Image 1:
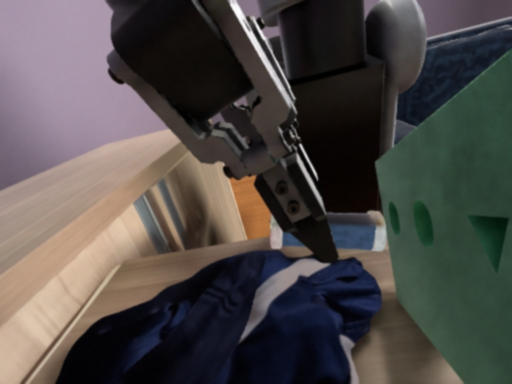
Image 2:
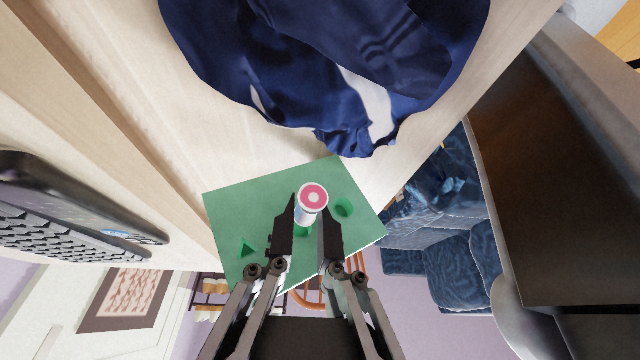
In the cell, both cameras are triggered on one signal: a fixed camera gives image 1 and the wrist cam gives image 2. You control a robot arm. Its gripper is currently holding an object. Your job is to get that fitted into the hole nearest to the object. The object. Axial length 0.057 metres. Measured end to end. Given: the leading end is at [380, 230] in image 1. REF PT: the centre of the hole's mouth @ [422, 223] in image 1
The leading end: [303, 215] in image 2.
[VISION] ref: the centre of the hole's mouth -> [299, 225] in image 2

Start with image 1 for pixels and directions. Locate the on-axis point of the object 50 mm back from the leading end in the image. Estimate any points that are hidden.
[283, 229]
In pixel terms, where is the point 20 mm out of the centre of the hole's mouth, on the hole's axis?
[379, 227]
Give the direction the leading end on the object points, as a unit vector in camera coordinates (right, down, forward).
[0.98, -0.02, -0.18]
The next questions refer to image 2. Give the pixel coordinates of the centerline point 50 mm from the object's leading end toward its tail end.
[314, 198]
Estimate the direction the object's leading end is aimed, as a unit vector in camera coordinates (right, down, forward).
[-0.21, 0.40, 0.89]
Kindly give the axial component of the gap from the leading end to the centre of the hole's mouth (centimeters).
1.92 cm
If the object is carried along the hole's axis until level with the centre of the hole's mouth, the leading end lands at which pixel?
[300, 223]
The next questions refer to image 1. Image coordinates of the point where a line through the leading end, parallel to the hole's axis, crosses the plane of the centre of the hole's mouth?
[422, 226]
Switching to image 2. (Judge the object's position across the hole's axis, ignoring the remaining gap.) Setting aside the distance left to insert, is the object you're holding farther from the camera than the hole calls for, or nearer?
Farther
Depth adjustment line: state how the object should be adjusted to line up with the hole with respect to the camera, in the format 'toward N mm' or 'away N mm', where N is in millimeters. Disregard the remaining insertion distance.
toward 2.5 mm
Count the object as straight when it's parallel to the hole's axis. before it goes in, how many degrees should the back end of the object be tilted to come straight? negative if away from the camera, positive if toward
-8°
